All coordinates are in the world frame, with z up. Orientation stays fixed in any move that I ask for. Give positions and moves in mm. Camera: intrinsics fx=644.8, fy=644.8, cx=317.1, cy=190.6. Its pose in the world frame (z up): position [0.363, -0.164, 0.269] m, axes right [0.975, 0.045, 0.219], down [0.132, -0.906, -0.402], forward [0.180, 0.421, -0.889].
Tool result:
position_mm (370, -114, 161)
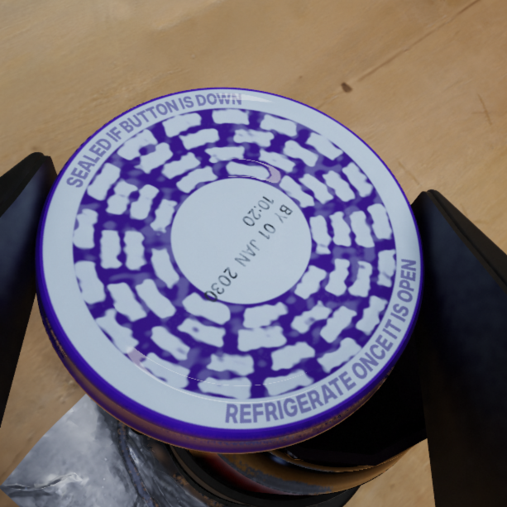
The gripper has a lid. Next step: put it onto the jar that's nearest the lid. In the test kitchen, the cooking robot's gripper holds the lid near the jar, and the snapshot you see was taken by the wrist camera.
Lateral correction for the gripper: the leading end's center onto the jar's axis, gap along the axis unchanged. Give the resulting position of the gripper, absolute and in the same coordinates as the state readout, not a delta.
(397, -117, 161)
